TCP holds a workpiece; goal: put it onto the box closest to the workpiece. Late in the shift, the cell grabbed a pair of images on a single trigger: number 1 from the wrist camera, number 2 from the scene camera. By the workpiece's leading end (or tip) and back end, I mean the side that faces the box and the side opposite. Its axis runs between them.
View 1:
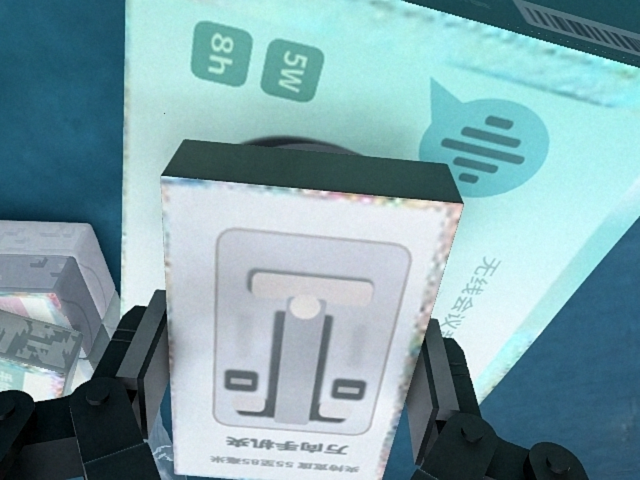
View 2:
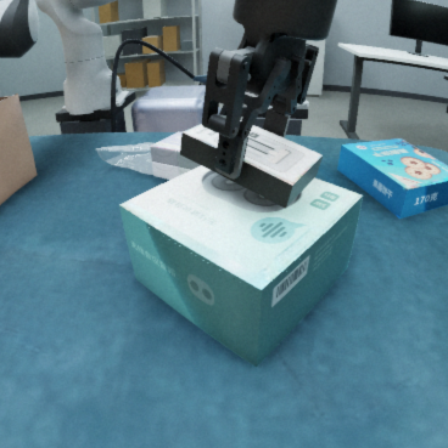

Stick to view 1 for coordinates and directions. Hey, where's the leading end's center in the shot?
[298, 311]

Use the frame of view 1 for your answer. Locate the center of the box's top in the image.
[361, 249]

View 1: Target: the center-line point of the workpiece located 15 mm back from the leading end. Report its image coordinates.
[295, 344]

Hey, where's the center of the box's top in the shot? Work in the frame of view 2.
[244, 199]

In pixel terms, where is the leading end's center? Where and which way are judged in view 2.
[249, 165]

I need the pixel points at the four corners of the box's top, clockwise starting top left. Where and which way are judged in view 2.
[117, 204], [234, 149], [364, 194], [262, 291]

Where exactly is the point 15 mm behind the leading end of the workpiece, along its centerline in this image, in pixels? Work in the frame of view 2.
[252, 151]

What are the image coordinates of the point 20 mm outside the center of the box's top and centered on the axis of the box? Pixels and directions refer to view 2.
[244, 179]

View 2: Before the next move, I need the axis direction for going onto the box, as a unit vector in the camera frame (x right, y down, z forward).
[0.00, 0.84, 0.54]

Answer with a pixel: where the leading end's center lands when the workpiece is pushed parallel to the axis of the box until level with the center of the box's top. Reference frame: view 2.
[248, 188]

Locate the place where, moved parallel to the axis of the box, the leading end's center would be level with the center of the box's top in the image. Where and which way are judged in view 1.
[302, 259]

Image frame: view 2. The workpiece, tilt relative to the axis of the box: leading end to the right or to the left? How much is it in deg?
10° left

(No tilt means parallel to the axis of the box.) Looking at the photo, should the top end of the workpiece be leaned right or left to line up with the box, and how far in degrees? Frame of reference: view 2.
Left, 10°

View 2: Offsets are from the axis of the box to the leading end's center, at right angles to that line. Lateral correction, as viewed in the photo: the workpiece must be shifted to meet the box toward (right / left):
Left

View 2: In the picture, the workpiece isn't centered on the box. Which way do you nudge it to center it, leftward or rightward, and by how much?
Leftward, 4 mm

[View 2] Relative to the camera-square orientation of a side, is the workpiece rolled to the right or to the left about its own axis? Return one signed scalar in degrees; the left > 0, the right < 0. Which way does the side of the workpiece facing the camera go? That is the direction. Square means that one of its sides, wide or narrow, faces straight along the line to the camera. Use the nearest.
25

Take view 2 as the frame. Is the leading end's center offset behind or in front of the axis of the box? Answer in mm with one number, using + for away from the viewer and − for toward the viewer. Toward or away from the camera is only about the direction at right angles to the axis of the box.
21

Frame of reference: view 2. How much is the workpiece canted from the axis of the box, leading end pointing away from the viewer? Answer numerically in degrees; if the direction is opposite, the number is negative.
5

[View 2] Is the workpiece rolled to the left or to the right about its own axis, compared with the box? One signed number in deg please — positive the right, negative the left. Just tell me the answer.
8

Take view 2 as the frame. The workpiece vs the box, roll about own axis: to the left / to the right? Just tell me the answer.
Right
